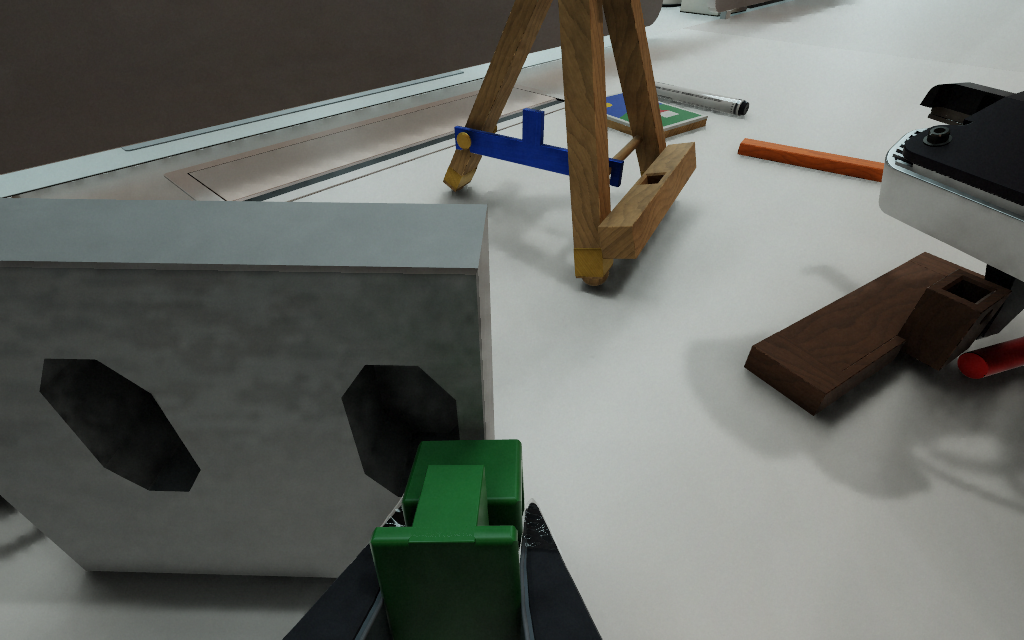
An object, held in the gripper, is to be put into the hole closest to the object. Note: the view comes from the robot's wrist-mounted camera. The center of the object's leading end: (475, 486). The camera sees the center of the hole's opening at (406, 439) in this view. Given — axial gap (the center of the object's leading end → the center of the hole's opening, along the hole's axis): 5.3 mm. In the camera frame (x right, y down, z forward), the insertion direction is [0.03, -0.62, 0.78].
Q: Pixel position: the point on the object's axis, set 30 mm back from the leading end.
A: (458, 614)
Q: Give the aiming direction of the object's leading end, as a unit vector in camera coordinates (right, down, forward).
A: [0.03, -0.43, 0.90]
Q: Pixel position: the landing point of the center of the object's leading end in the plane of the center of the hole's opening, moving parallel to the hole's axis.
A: (476, 466)
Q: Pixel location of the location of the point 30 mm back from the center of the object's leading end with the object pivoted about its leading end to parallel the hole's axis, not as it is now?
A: (460, 635)
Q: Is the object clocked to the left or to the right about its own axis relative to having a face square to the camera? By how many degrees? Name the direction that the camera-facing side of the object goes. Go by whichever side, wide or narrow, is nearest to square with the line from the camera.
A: Left, 10°
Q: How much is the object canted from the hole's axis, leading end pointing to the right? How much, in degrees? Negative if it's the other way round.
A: 3
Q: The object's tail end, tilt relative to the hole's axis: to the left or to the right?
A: Left
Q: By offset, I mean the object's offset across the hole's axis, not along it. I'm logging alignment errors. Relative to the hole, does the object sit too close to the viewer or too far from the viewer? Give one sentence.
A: It sits too far from the viewer.
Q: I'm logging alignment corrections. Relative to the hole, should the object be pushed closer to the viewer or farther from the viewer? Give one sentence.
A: It should be pushed closer to the viewer.
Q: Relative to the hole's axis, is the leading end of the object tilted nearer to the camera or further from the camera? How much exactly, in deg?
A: Further, 13°
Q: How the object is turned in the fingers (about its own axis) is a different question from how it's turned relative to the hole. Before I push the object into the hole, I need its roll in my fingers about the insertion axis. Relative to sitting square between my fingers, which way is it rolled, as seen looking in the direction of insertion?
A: Counterclockwise
